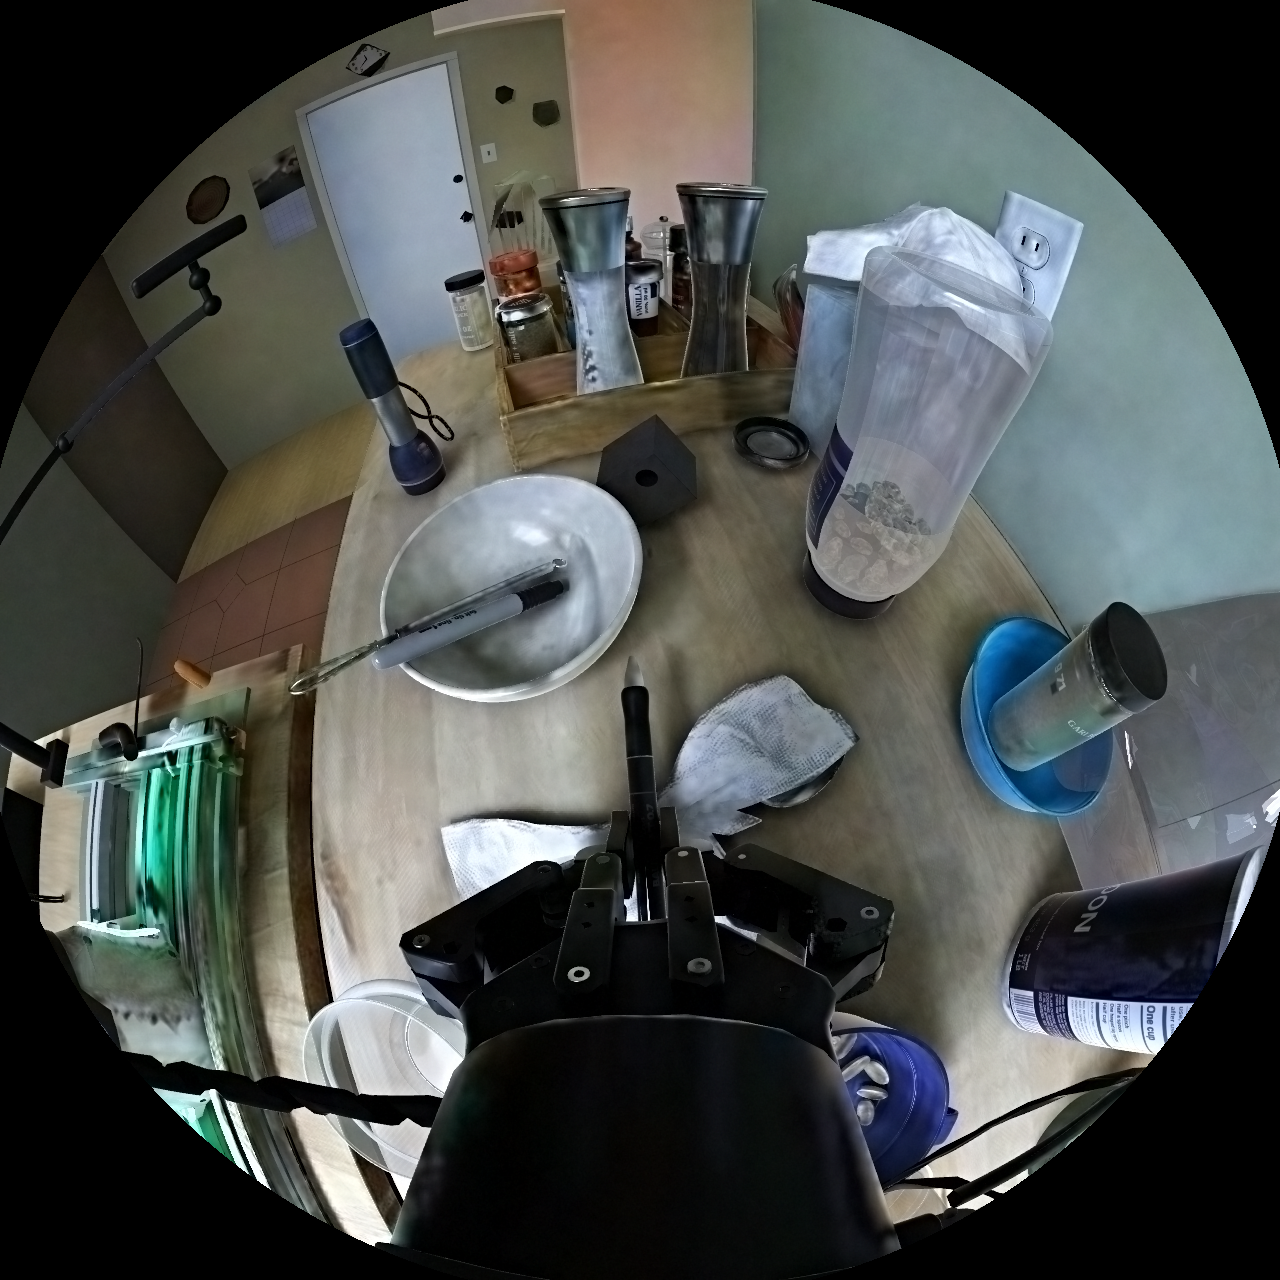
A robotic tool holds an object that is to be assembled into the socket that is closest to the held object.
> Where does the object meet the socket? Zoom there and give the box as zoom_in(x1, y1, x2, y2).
zoom_in(390, 390, 800, 800)
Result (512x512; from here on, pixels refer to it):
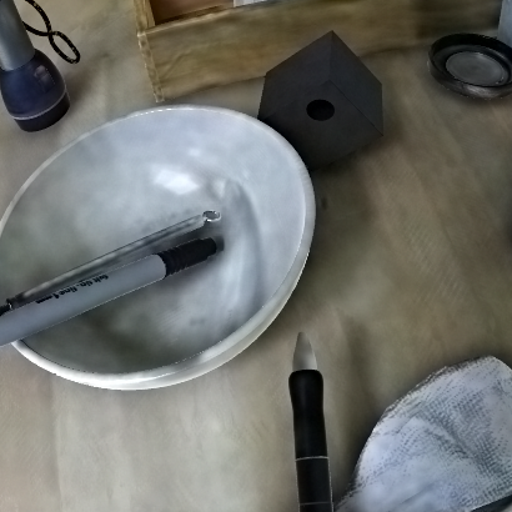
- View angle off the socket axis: 40.0 degrees
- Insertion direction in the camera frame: [0.06, -0.87, 0.50]
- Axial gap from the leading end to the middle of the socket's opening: 117.9 mm
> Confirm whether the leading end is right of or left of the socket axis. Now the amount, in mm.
0.2 mm left
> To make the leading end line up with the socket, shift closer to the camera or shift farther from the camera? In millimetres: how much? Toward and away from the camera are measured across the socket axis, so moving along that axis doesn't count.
2.5 mm closer
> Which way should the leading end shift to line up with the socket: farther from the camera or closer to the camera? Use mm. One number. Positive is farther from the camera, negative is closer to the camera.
-2.5
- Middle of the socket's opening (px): [320, 110]
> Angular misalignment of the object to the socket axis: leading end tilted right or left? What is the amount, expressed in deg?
8.3 degrees left
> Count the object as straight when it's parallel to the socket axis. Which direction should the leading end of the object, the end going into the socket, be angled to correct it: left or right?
right
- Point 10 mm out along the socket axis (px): [319, 123]
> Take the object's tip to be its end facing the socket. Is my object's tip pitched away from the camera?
No.
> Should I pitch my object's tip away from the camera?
Yes.
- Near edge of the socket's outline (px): [321, 99]
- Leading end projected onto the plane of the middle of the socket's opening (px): [319, 114]
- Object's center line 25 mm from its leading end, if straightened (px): [297, 398]
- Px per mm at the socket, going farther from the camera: 1.6
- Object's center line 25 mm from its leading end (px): [307, 401]
